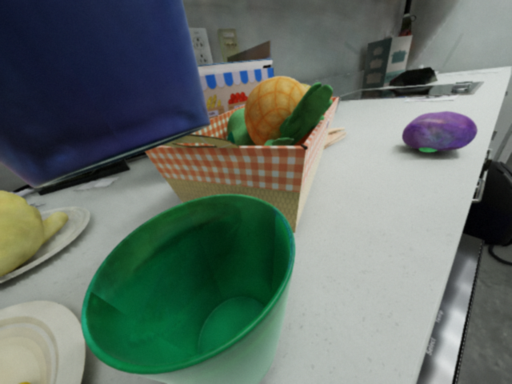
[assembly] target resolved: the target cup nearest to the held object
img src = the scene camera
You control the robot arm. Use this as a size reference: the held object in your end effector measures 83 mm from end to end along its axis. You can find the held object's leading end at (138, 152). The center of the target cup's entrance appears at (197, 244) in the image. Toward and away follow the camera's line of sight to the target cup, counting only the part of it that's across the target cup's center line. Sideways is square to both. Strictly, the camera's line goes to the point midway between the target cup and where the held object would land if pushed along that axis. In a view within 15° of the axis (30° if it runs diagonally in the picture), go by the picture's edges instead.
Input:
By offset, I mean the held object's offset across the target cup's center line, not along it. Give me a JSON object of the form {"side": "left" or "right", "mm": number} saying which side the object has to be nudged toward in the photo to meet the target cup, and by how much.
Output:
{"side": "right", "mm": 5.2}
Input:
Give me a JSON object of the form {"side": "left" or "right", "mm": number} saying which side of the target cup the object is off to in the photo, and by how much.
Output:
{"side": "left", "mm": 5.2}
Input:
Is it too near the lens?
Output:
No
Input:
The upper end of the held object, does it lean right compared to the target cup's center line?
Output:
no
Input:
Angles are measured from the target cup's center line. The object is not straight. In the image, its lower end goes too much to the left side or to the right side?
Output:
right
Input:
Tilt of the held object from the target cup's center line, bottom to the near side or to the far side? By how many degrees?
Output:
near side, 12°
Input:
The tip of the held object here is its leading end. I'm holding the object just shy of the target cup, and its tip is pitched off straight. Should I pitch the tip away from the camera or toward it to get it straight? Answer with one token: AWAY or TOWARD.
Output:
AWAY
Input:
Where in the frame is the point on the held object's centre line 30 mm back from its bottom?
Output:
(77, 47)
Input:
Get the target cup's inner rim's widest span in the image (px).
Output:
225 px
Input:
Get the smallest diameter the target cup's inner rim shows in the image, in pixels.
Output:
142 px
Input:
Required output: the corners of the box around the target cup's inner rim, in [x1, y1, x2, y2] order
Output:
[85, 195, 289, 364]
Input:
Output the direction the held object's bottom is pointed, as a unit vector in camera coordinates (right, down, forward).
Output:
[0.33, 0.87, 0.36]
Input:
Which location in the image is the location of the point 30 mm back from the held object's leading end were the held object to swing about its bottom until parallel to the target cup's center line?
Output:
(83, 37)
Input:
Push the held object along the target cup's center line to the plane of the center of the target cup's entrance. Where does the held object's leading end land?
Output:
(179, 238)
